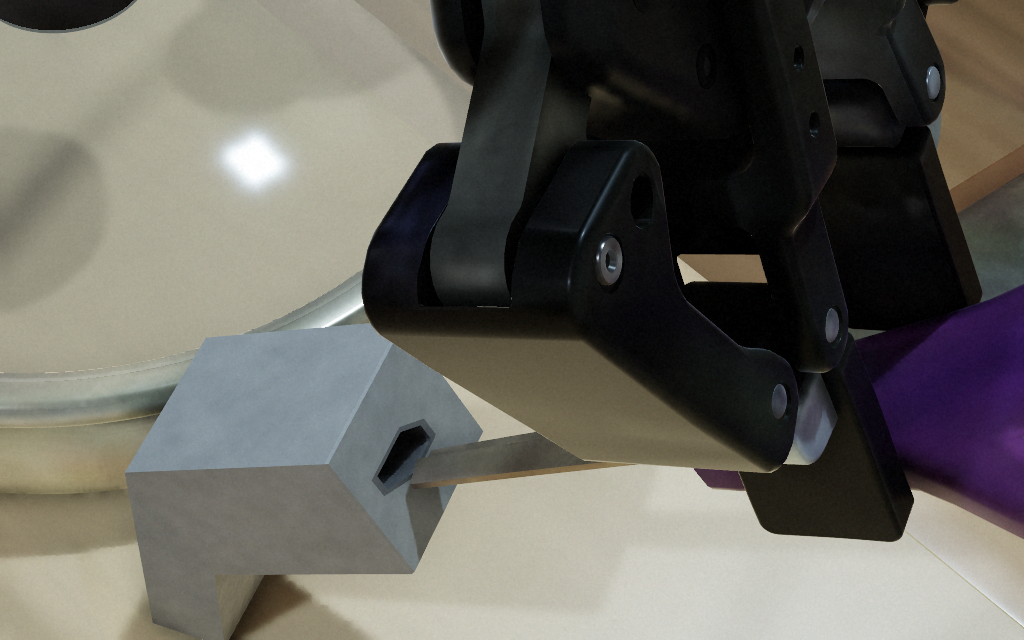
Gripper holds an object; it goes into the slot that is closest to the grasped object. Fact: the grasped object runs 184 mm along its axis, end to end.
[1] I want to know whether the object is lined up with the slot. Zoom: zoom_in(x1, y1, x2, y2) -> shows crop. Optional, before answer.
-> zoom_in(340, 300, 630, 590)
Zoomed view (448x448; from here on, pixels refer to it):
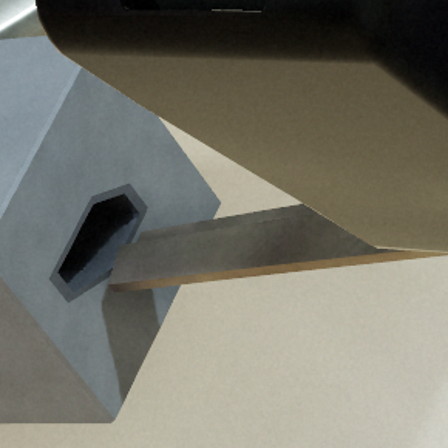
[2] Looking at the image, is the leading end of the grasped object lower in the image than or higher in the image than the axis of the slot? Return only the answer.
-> Lower
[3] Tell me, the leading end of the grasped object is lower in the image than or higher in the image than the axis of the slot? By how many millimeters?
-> 2.3 mm lower
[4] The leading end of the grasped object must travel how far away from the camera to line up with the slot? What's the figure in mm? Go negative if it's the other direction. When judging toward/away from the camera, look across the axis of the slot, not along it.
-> -3.2
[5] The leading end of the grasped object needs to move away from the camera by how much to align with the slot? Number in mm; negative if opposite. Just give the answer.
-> -3.2
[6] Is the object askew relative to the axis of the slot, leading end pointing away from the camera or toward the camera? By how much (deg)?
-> 3.2 deg away
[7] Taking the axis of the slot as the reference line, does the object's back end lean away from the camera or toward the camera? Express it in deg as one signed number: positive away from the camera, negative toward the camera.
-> -3.2
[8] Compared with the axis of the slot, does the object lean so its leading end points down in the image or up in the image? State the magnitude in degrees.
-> 4.7 deg down
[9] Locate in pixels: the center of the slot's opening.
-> (99, 242)
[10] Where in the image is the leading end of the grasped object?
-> (121, 262)
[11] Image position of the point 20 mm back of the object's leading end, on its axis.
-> (256, 242)
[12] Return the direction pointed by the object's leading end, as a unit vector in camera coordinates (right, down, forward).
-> [-0.76, 0.15, 0.63]
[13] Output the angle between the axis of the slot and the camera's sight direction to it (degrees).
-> 50.8
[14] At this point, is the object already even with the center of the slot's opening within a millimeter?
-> Yes
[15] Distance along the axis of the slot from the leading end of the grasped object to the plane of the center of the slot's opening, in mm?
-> 0.5 mm
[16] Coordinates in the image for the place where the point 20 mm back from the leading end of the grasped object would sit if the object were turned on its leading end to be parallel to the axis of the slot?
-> (263, 257)
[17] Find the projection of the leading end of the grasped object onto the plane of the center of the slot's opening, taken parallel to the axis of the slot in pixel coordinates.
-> (118, 262)
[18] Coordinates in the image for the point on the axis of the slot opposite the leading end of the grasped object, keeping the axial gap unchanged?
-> (103, 242)
